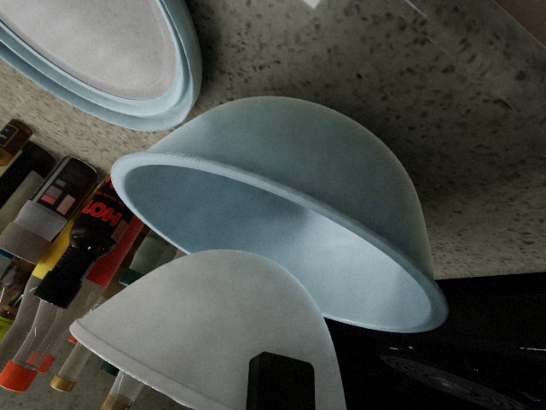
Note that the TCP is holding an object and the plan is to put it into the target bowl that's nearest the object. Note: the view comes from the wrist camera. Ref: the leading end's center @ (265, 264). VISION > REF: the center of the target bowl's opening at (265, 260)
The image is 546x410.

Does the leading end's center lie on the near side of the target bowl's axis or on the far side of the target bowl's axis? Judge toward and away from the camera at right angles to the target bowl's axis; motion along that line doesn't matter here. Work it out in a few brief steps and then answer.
Leading end at (265, 264), target bowl at (265, 260)
Gap along the axis ≈ 5.8 mm
Pushed straight in, it lands at (269, 254)
Its miss has a component of 7.2 px to the near side
Scale that way ≈ 0.49 px/mm
Offset = 7.2 / 0.49 = 14.7 mm
Answer: Near side

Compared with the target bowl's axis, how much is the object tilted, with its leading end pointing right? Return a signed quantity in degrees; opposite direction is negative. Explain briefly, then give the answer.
Leading end at (265, 264)
50 mm back along its center line: (221, 362)
If it were straight, that would be at (221, 362)
The difference has a component of 0.3 px left
At about 2.19 px/mm, that's 0.3 / 2.19 = 0.1 mm
Its rear end leans asin(0.1 / 50) = 0° that way
Answer: 0

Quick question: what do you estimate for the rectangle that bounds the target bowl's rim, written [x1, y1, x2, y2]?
[124, 165, 429, 324]

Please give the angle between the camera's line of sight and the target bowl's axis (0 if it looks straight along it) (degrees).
75°

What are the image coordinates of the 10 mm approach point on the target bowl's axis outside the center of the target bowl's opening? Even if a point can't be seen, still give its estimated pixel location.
(258, 277)

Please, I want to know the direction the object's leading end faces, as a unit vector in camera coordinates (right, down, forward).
[0.39, -0.83, 0.40]
